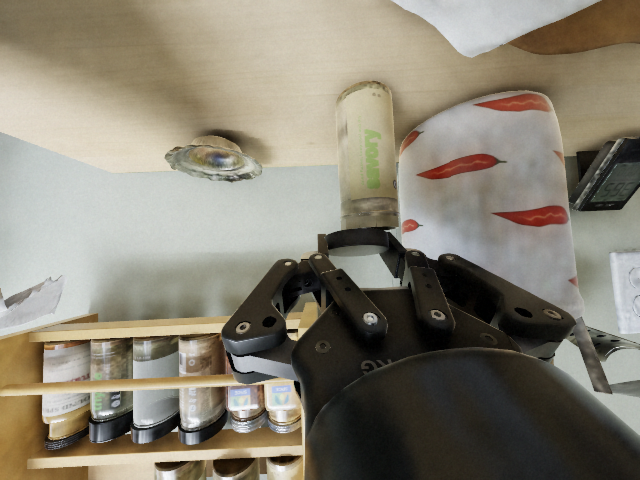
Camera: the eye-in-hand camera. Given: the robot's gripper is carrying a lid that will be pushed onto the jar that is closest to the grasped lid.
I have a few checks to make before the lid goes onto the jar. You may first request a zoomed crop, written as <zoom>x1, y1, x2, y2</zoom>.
<zoom>280, 150, 450, 320</zoom>
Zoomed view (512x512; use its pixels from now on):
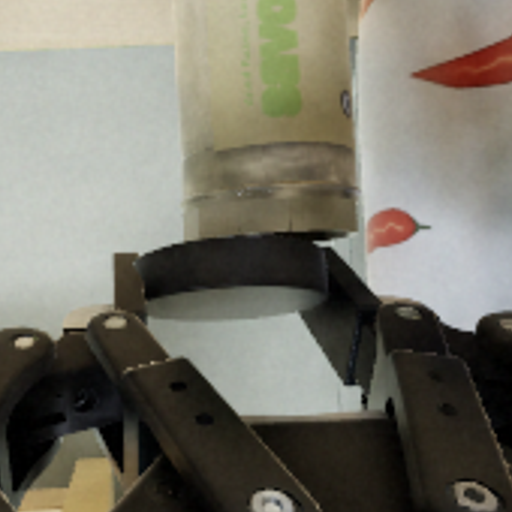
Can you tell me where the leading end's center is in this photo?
(225, 263)
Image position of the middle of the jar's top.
(268, 240)
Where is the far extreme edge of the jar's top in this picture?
(266, 246)
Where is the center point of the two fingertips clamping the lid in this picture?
(217, 277)
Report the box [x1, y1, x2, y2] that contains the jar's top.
[185, 230, 357, 247]
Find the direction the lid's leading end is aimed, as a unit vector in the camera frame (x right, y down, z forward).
[-0.03, -0.97, 0.24]
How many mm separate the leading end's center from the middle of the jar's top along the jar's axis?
5.5 mm
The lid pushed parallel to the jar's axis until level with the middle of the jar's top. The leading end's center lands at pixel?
(224, 242)
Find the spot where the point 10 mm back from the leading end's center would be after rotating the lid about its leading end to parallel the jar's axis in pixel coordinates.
(227, 300)
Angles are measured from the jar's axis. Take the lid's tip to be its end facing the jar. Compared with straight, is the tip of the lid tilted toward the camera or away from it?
The tip is tilted 11° away from the camera.
